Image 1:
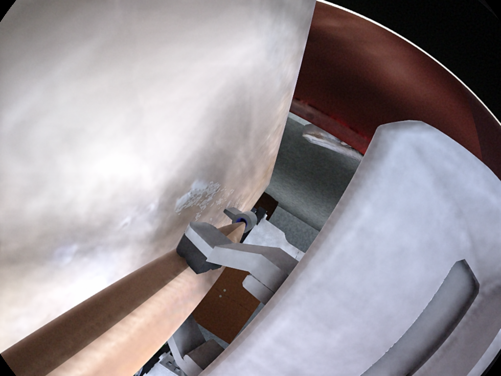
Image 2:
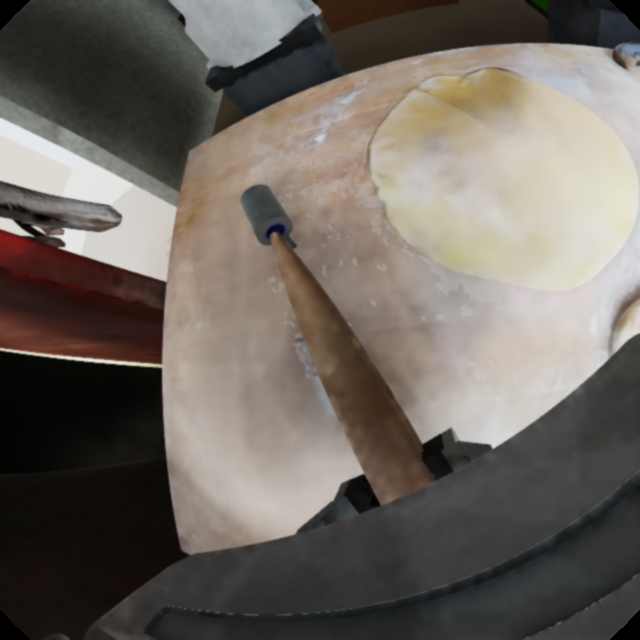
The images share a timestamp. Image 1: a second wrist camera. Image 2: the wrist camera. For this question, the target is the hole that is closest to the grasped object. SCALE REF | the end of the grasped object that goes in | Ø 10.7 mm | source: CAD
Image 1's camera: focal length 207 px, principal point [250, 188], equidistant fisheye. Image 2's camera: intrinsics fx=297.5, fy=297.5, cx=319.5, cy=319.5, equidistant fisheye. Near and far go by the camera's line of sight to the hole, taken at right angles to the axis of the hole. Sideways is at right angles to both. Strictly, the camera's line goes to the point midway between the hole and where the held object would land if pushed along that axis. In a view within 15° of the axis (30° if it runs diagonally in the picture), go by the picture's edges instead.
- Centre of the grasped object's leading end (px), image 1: [243, 224]
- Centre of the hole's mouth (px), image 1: [241, 223]
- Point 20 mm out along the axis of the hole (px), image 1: [236, 226]
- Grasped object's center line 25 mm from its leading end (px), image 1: [238, 228]
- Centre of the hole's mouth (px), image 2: [275, 231]
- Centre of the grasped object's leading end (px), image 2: [273, 234]
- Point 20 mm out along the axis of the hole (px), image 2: [288, 254]
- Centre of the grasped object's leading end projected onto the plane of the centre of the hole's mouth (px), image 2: [272, 231]
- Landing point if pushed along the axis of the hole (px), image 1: [243, 224]

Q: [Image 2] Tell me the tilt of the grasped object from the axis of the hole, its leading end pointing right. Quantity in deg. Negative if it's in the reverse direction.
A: 1

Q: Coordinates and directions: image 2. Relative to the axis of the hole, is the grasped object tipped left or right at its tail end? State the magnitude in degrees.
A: Left, 1 degree

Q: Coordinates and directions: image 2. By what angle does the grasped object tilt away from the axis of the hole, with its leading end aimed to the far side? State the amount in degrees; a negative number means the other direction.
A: 3

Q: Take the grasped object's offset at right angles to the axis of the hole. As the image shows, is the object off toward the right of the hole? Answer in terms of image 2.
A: No

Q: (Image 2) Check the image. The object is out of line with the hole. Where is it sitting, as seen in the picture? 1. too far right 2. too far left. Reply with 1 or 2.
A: 2

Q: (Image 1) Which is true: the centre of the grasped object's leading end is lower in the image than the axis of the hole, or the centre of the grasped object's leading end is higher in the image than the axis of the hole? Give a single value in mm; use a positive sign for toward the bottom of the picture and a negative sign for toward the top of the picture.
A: 1.9

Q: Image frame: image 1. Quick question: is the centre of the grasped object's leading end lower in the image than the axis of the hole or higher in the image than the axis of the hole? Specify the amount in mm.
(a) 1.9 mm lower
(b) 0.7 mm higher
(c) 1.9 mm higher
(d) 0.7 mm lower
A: a
